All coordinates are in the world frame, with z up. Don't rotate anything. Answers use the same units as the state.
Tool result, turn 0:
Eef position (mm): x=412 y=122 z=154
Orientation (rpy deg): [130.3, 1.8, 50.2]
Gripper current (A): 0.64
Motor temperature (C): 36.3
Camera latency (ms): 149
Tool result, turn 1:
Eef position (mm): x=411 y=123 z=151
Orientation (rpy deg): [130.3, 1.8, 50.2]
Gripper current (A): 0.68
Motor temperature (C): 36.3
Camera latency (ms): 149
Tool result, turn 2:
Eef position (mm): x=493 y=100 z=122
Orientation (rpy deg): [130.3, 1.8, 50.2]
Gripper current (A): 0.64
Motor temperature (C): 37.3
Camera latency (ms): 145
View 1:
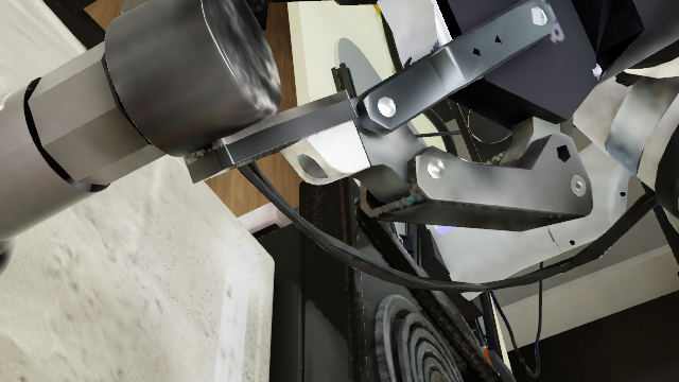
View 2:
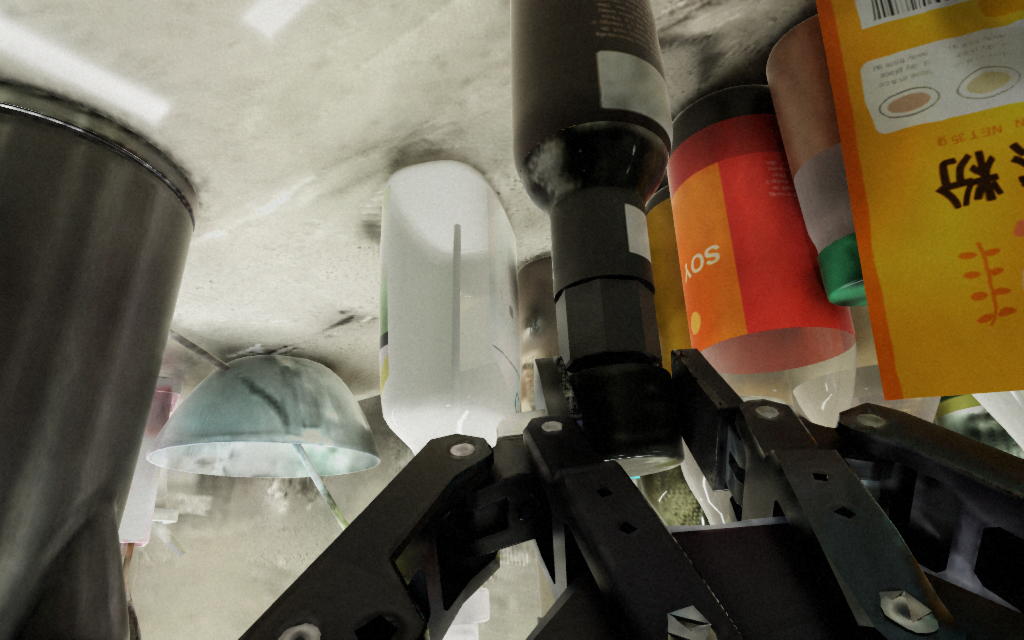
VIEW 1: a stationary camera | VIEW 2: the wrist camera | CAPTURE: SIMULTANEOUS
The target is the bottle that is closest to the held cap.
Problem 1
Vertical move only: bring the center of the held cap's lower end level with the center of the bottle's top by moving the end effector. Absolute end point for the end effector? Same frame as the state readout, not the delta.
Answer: x=493 y=100 z=118
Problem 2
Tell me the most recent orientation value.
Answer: [130.3, 1.8, 50.2]
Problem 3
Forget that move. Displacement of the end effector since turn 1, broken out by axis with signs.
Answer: x=82 y=-23 z=-29
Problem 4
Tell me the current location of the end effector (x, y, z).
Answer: x=493 y=100 z=122
